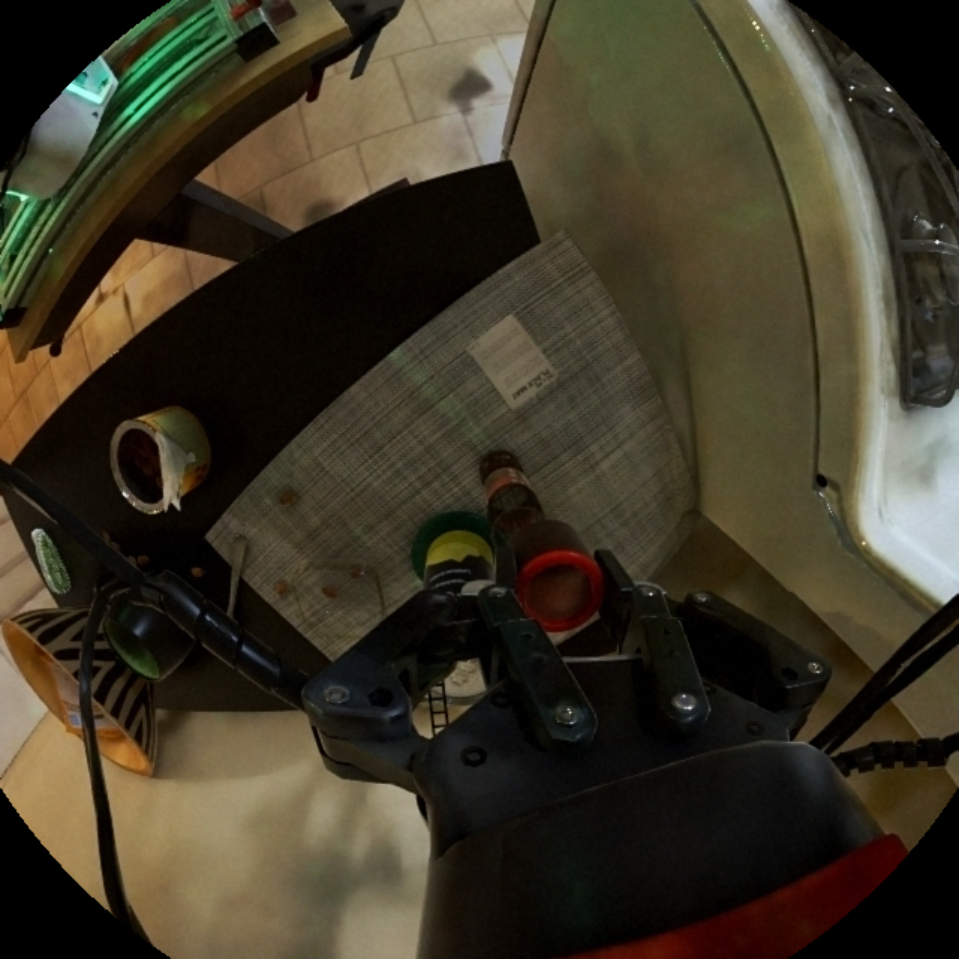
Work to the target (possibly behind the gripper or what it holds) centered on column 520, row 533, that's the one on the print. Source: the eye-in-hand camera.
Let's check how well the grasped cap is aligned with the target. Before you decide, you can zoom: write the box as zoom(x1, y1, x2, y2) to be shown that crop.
zoom(460, 470, 640, 650)
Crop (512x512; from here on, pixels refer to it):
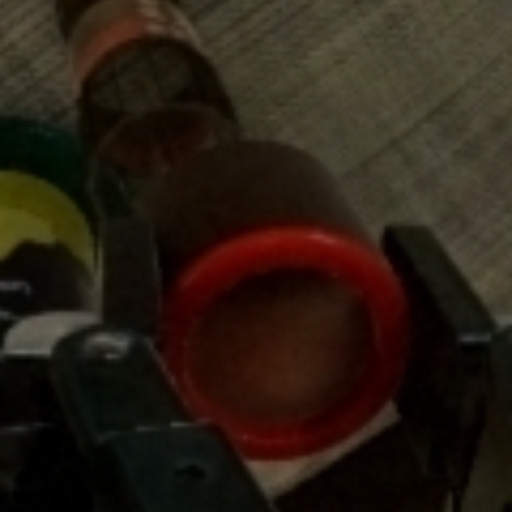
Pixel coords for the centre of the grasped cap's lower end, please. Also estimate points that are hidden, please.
[245, 246]
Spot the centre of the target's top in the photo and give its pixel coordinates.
[171, 178]
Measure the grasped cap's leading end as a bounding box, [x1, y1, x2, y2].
[131, 137, 356, 346]
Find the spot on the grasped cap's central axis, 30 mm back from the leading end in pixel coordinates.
[269, 335]
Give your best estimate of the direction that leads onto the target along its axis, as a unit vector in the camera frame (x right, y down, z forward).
[-0.04, -0.35, 0.94]
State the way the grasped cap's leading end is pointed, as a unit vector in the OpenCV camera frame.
[0.04, -0.24, 0.97]
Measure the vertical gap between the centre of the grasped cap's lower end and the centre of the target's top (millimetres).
32.0 mm
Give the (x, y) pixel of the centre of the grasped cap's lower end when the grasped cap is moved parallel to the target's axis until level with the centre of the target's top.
[214, 159]
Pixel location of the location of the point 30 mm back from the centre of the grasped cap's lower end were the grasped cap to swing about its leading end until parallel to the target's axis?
[283, 354]
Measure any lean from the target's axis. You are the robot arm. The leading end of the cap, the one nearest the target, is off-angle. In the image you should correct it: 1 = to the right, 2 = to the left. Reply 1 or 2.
2
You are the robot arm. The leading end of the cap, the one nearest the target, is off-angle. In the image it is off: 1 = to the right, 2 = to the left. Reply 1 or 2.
1
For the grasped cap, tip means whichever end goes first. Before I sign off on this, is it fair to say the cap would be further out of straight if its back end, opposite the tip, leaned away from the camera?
No
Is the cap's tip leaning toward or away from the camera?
It's leaning away from the camera.
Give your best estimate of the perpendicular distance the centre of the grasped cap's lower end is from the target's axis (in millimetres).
9.1 mm
